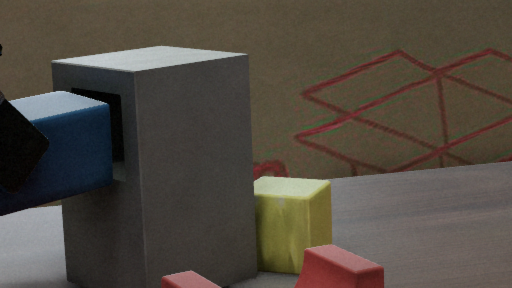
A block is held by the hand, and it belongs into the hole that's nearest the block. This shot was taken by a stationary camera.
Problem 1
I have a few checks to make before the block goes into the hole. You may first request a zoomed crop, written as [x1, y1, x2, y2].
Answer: [0, 70, 170, 240]
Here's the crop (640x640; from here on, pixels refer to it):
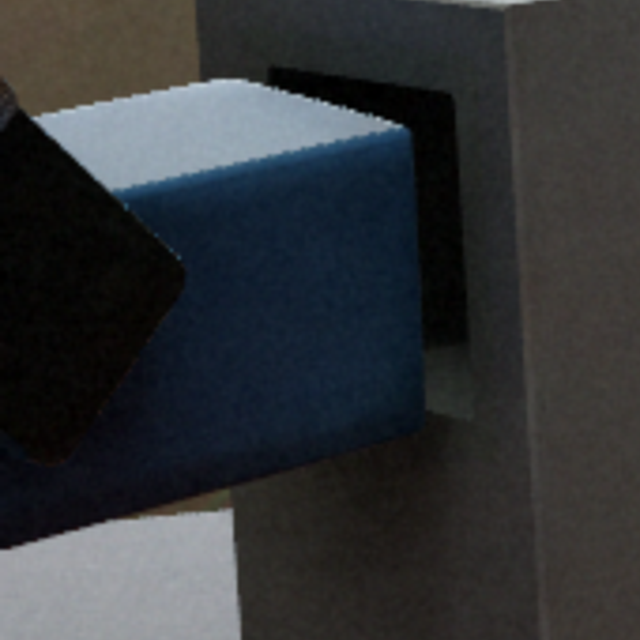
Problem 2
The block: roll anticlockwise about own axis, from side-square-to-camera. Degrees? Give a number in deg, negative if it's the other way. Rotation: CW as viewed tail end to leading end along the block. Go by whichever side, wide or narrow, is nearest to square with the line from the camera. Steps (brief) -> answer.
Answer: Across its leading end, its midline runs from [323, 98] to [340, 401]
Square to the camera, that would run from [293, 98] to [370, 404]
So it's rolled about 19° clockwise
=> -19
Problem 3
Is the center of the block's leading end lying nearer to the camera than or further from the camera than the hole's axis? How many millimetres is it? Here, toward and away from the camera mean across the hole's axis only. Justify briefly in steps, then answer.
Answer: Leading end at [332, 251], hole at [368, 240]
Gap along the axis ≈ 3.9 mm
Pushed straight in, it lands at [367, 245]
Its miss has a component of 2.6 px further from the camera
Scale that way ≈ 6.11 px/mm
Offset = 2.6 / 6.11 = 0.4 mm
=> Further, 0.4 mm
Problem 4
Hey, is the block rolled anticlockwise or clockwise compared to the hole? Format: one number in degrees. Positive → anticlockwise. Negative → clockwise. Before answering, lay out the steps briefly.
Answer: Across its leading end, its midline runs from [323, 98] to [340, 401]
Matched to the hole, that would run from [316, 97] to [347, 403]
So it's rolled about 5° clockwise
=> -5
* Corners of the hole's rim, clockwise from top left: [267, 64], [454, 92], [474, 421], [288, 378]
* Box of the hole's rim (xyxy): [267, 64, 474, 421]
